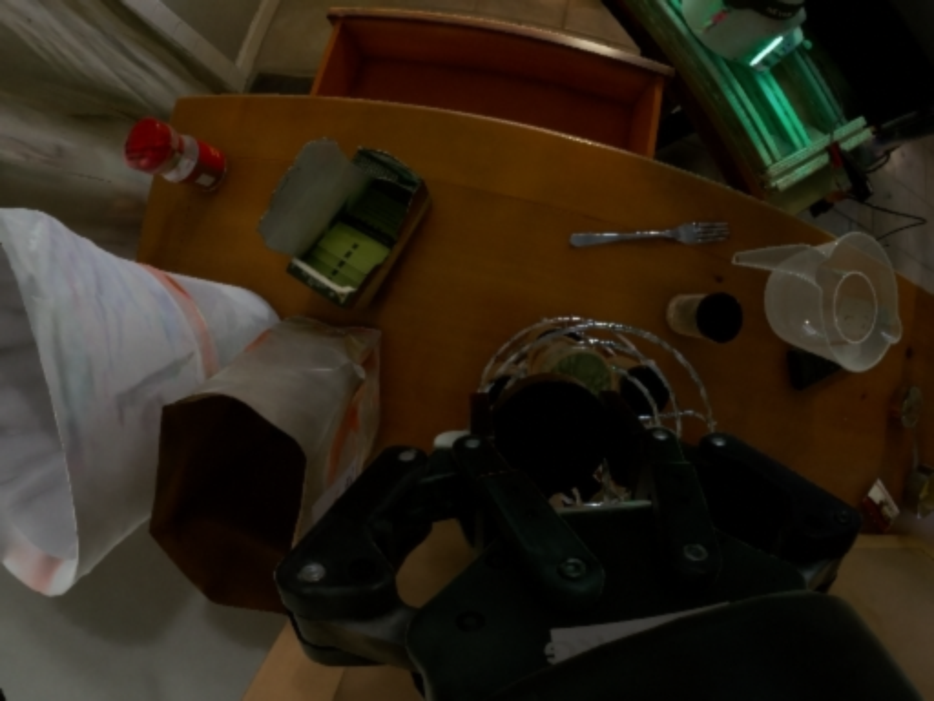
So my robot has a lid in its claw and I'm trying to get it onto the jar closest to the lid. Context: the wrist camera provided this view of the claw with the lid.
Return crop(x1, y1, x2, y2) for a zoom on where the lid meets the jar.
crop(450, 300, 690, 540)
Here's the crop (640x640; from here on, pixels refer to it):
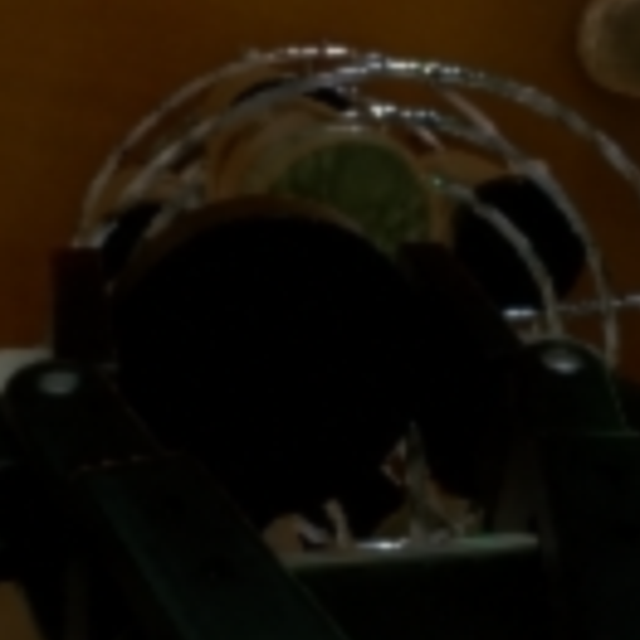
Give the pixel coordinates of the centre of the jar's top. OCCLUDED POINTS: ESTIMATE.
[341, 231]
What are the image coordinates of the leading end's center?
[254, 345]
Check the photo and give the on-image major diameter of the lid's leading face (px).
314 px
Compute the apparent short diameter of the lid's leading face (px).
283 px
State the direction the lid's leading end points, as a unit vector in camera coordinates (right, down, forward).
[0.00, -0.19, 0.98]
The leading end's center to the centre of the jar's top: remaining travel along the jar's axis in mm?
Hard to tell from this far: about 57 to 82 mm. A closer look would help.
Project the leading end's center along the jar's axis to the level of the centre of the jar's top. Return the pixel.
[215, 248]
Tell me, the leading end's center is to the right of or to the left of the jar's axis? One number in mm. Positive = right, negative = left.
-25.3
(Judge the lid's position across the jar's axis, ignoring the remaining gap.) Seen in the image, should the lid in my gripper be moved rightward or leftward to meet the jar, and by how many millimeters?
Rightward, 25.3 mm
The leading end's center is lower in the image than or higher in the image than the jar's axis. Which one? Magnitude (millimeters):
Lower, 3.3 mm
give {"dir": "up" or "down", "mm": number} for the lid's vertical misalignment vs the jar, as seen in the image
{"dir": "down", "mm": 3.3}
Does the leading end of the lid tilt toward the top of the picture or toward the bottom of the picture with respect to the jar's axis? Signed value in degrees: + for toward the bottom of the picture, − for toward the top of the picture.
-4
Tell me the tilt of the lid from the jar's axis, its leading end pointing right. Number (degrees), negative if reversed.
-3
